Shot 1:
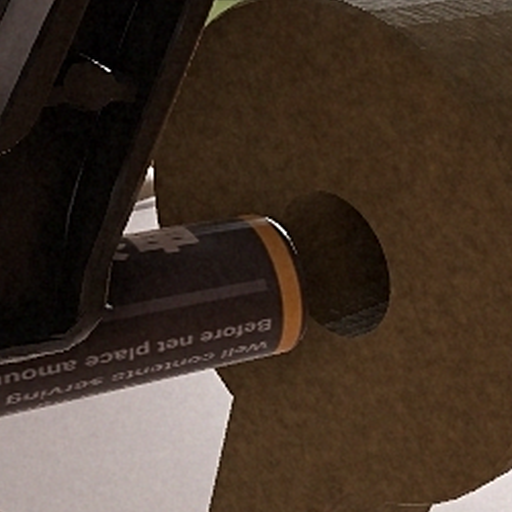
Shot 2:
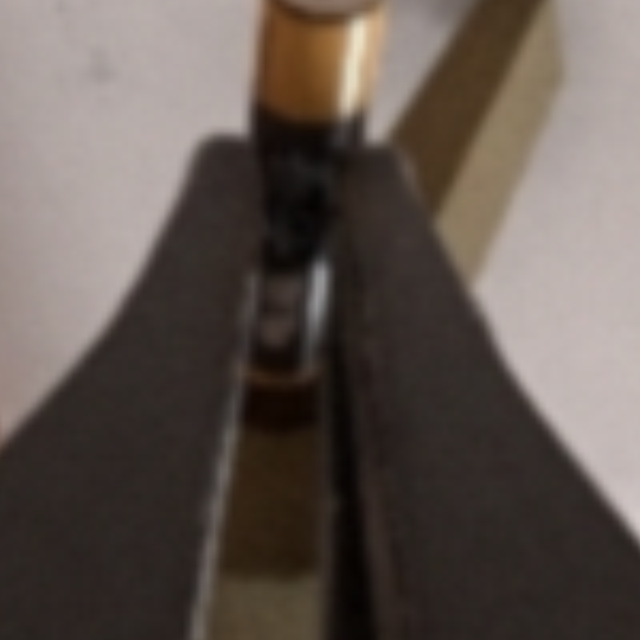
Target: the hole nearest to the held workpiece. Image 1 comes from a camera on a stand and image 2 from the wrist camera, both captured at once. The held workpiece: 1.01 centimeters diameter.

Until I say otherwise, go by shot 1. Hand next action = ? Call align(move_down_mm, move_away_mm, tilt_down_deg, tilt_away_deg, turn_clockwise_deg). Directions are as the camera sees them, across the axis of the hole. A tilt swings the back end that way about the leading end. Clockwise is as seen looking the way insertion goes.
align(0.1, 0.2, 7, -13, 0)

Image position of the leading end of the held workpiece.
(279, 281)

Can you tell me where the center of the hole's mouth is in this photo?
(333, 265)

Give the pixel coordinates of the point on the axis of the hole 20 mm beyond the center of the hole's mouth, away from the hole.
(82, 347)

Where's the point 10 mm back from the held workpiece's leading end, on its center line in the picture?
(133, 309)

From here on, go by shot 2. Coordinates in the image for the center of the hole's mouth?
(287, 382)

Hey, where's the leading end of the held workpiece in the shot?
(277, 347)

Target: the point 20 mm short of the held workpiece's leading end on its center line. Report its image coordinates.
(298, 191)

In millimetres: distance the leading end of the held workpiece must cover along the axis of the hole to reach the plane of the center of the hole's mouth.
5 mm

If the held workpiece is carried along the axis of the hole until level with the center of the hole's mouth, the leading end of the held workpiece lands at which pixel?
(286, 384)

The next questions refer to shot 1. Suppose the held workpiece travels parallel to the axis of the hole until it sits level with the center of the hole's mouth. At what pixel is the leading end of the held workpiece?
(334, 263)

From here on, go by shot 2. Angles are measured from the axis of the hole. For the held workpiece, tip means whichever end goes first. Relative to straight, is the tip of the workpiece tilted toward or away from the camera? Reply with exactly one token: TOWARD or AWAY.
AWAY

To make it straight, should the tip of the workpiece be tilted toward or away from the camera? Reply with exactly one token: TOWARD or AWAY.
TOWARD
